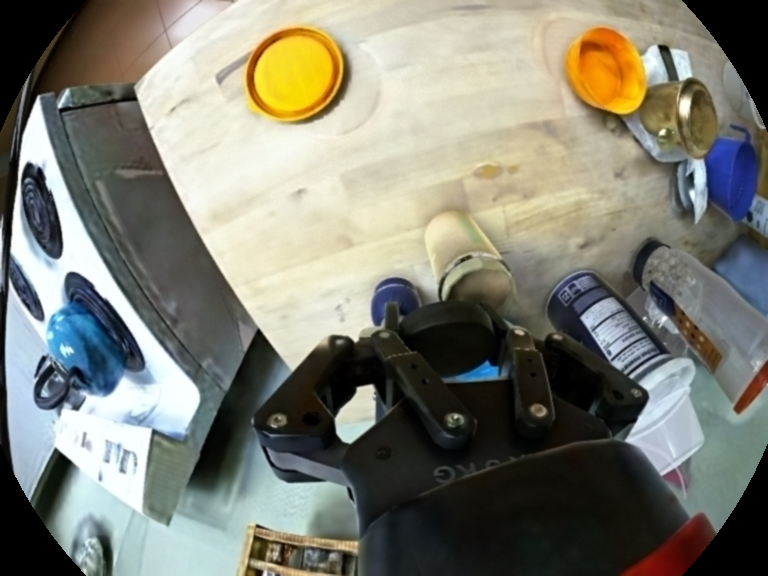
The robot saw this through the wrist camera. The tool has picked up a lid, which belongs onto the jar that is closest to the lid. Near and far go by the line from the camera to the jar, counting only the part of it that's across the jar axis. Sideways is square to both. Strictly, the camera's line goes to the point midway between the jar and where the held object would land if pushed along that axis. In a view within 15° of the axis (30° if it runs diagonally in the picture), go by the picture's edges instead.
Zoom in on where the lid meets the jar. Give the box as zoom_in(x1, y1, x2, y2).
zoom_in(340, 160, 580, 400)
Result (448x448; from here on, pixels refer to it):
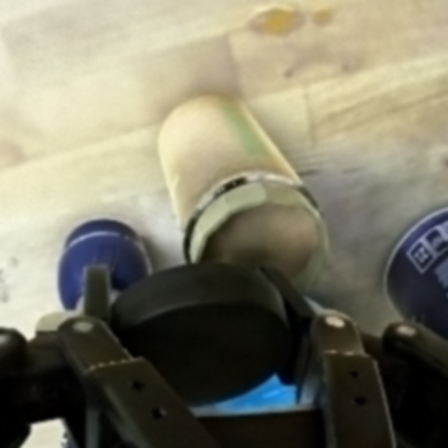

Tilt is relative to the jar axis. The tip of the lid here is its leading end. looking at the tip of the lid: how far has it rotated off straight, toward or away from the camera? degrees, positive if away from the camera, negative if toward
-9°

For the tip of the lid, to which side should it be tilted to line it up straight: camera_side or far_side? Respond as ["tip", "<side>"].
["tip", "far_side"]

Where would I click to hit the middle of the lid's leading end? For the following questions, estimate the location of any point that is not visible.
(194, 324)

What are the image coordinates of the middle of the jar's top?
(263, 260)

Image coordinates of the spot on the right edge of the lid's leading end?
(282, 300)

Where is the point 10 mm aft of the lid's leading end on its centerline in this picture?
(198, 353)

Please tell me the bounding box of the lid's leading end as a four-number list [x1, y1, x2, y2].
[104, 260, 282, 373]

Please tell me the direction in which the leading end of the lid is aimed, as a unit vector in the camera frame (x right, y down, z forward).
[0.02, -0.68, 0.73]

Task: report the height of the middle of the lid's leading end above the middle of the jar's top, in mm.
20.8

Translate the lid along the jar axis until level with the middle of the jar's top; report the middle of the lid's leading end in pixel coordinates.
(185, 278)
